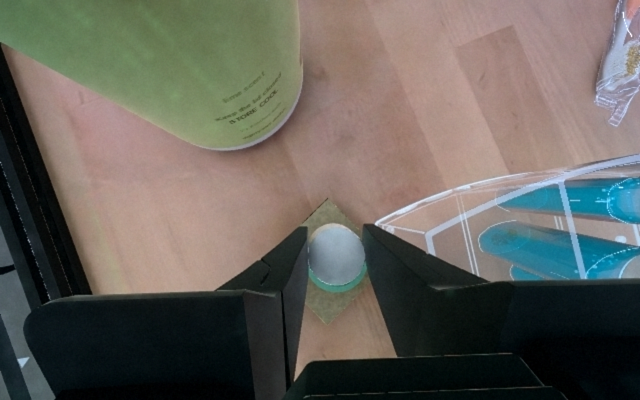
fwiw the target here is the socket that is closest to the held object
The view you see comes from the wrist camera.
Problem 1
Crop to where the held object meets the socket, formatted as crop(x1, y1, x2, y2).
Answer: crop(230, 170, 390, 330)
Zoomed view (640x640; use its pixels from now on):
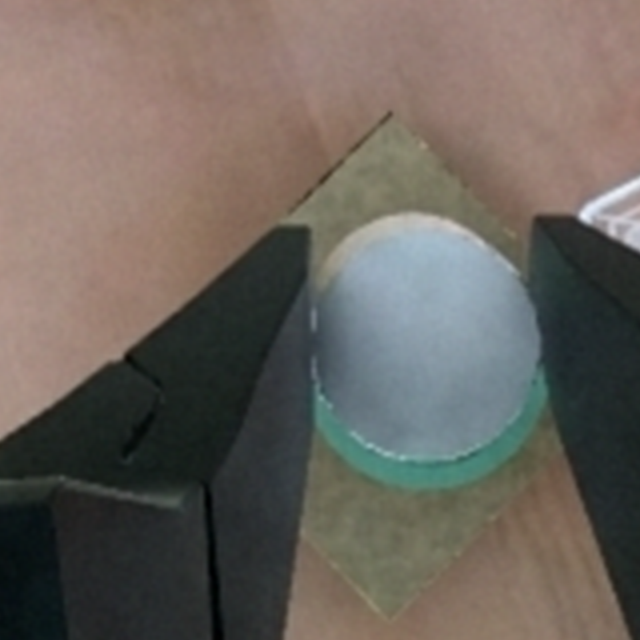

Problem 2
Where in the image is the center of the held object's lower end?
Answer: (412, 316)

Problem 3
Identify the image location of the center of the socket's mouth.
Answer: (426, 363)

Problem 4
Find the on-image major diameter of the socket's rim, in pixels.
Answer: 207

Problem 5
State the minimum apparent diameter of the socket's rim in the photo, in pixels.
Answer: 203

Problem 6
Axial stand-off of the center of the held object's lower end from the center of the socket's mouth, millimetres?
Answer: Unclear when looking along the axis: roughly 17 to 32 mm. A side view would help.

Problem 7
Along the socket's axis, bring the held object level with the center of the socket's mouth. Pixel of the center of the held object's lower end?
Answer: (398, 286)

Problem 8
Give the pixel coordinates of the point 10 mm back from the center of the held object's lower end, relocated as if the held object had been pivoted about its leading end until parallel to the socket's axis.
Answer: (420, 331)

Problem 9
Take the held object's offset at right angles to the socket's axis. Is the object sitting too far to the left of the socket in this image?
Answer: Yes

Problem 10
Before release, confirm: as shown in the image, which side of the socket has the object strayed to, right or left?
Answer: Left

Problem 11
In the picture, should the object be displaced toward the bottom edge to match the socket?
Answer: Yes

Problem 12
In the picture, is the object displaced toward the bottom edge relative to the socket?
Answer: No
